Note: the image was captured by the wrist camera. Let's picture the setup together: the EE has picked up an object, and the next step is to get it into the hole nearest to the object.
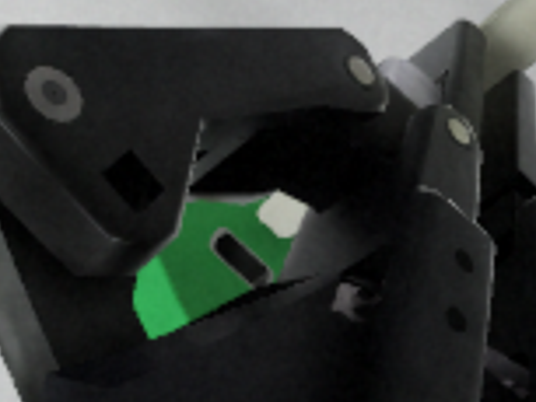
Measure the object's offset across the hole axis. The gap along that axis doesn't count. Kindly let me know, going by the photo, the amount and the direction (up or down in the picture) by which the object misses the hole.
Up, 2.9 mm

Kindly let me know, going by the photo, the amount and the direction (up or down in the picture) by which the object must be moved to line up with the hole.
Down, 2.9 mm

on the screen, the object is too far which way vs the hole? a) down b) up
b

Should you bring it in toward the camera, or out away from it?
In toward the camera
